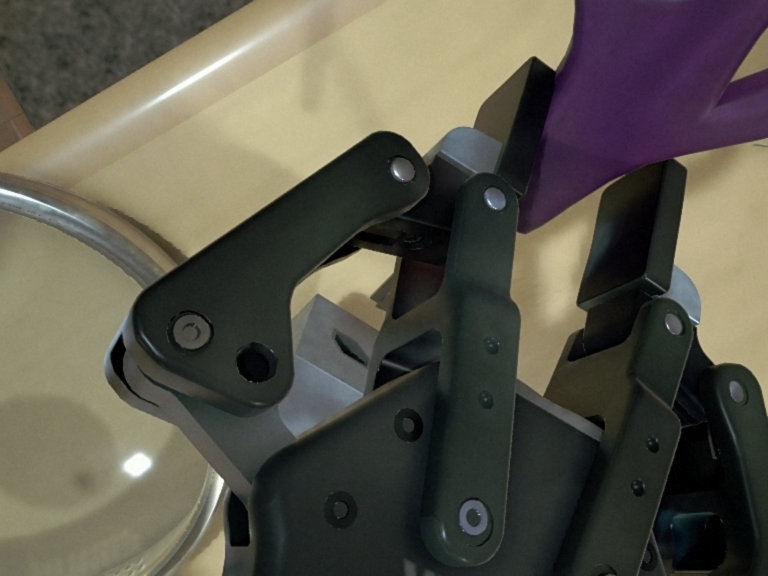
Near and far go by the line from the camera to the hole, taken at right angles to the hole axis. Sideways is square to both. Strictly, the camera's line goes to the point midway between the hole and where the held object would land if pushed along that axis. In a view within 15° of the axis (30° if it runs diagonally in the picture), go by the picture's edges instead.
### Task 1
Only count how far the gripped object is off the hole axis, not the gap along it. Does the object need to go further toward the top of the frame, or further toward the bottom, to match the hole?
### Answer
Further toward the bottom

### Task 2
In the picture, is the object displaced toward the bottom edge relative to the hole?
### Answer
No

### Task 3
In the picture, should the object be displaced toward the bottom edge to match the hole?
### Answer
Yes

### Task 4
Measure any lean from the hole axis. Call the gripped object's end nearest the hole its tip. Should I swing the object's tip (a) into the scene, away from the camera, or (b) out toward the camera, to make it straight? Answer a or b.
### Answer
b

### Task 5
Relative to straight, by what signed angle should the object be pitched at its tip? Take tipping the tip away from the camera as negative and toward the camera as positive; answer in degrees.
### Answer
+9°

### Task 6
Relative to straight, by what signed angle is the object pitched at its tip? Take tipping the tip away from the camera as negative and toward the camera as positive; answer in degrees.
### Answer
-9°
